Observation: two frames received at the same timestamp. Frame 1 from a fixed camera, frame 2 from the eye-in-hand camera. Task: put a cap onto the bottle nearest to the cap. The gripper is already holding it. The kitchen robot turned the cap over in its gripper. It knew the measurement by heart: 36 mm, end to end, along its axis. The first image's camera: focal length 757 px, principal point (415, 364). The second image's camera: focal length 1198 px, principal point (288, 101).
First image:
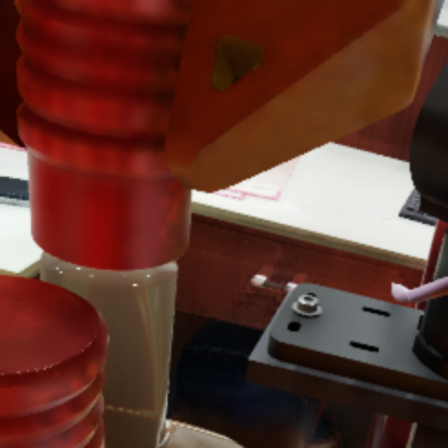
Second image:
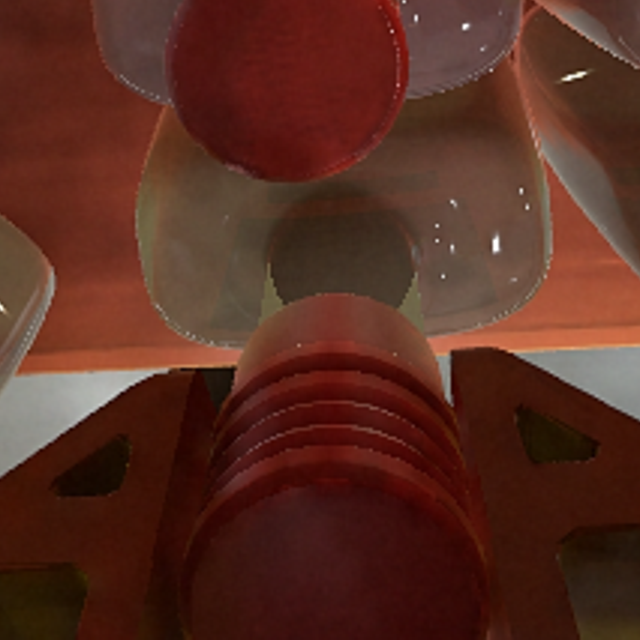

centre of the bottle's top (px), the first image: (111, 261)
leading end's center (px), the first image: (112, 239)
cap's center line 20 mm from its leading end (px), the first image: (114, 97)
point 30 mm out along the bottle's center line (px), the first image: (118, 44)
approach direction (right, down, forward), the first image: [-0.23, 0.84, 0.49]
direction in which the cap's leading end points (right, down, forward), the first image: [-0.22, 0.83, 0.52]
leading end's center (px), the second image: (338, 388)
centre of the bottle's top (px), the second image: (340, 373)
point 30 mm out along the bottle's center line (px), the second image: (337, 547)
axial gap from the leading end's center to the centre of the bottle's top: 3.6 mm
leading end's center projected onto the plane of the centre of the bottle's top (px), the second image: (338, 371)
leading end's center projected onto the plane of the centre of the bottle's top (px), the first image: (111, 262)
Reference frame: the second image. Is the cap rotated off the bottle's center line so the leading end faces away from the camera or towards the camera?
away
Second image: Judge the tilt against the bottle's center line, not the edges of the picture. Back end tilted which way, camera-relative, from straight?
Toward the camera.
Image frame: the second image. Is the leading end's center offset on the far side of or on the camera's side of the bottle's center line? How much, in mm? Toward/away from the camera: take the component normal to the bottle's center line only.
0.2 mm to the camera's side
